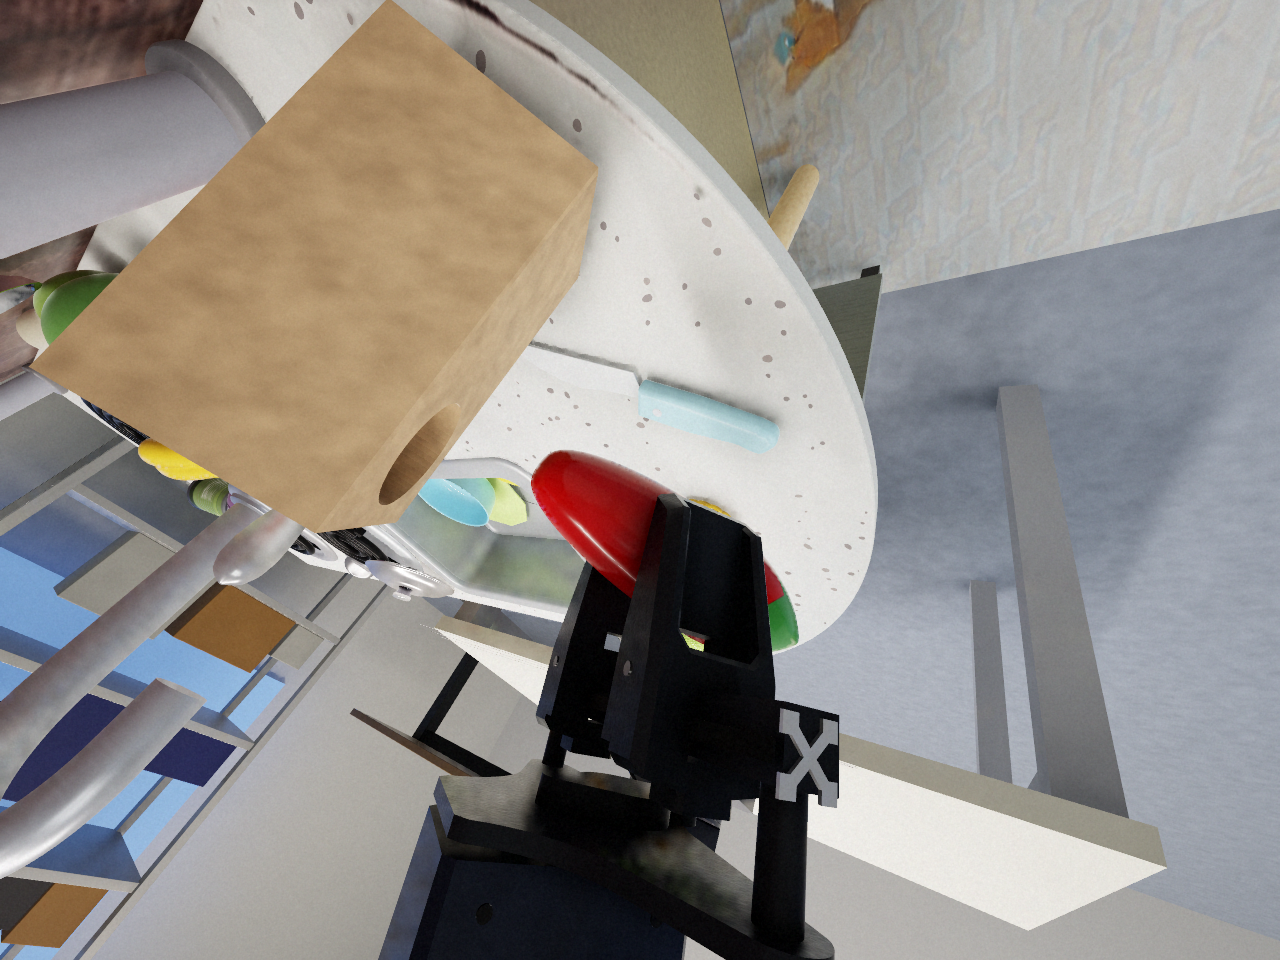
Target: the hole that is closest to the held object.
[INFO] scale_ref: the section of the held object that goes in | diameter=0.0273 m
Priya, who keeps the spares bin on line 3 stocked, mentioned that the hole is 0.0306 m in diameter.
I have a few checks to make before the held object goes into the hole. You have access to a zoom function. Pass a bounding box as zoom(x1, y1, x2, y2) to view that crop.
zoom(100, 100, 870, 870)
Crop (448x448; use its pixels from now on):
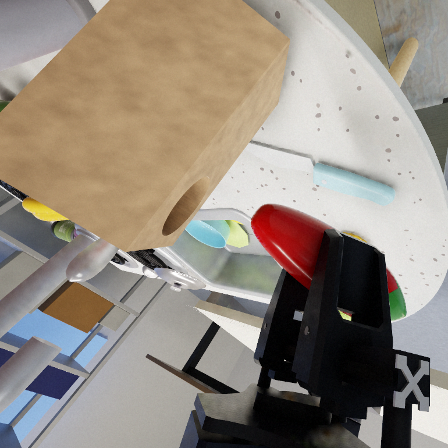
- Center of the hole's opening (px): (187, 206)
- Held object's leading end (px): (255, 211)
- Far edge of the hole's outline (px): (195, 209)
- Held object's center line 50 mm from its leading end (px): (346, 275)
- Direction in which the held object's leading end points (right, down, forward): [-0.78, -0.57, -0.27]
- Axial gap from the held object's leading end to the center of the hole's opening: 0.0252 m
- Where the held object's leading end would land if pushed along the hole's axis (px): (200, 175)
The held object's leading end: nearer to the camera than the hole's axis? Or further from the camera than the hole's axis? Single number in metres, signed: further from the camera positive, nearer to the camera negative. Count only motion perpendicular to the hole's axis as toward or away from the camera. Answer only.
-0.0122
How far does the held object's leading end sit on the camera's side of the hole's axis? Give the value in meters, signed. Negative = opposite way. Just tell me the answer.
+0.0122
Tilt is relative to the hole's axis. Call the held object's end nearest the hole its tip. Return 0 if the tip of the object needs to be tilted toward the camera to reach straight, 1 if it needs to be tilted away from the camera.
1
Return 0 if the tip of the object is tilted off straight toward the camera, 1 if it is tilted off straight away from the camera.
0
